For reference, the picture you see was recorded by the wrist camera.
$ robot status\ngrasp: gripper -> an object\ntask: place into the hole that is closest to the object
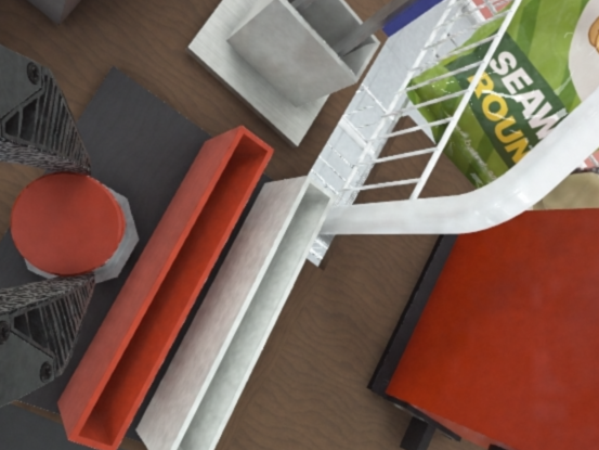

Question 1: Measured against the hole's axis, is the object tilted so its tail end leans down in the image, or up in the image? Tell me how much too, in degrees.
0.9° down
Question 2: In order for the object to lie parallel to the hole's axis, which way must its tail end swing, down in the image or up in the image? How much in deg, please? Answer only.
0.9° up
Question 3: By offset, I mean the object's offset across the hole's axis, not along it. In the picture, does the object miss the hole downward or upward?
It misses upward in the picture.
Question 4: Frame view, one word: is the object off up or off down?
up
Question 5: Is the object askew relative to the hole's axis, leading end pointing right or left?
Right
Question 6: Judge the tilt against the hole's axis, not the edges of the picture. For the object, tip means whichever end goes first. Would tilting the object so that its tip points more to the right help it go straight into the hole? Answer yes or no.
no
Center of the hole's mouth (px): (80, 232)
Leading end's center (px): (88, 223)
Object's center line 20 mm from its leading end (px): (76, 224)
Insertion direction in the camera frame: [-0.51, -0.04, 0.86]
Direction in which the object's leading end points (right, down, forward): [-0.17, -0.06, 0.98]
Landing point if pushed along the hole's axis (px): (79, 224)
